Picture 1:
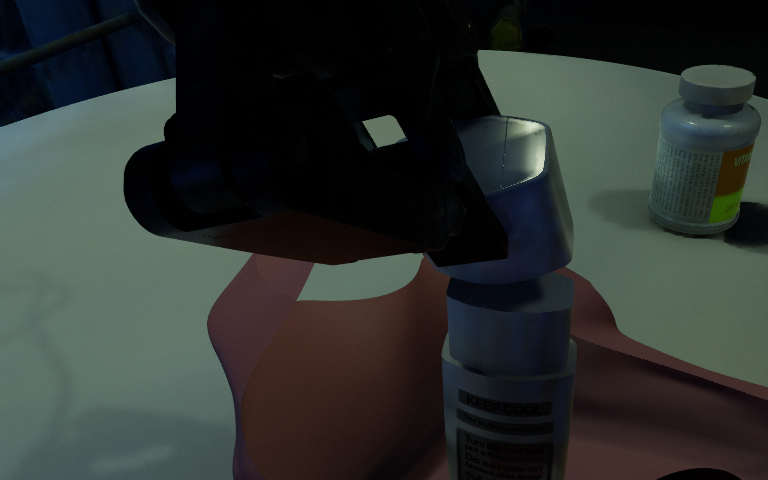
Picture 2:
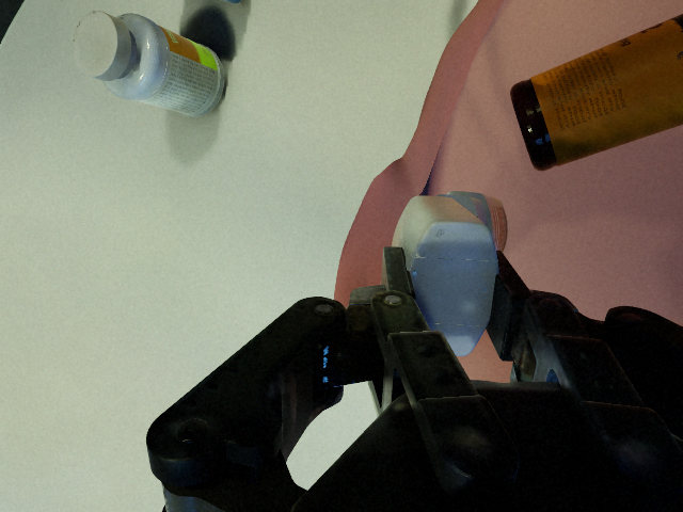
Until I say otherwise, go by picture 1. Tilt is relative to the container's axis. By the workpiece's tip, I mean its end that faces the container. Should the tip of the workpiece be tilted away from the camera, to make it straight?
No
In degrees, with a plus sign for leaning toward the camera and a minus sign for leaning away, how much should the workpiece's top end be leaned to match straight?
-24°
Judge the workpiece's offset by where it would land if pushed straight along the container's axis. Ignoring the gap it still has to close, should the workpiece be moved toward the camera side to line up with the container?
Yes
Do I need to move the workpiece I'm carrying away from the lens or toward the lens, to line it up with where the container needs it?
I need to move it toward the lens.
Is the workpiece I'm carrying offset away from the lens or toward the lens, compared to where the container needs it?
It's offset away from the lens.
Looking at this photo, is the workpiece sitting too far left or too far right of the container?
It's sitting too far left.
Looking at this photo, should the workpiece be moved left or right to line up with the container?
It should be moved right.
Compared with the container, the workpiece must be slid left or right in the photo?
Right
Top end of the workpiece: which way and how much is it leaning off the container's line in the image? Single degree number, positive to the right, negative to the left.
-13°
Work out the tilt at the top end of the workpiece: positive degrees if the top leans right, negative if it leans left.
-13°
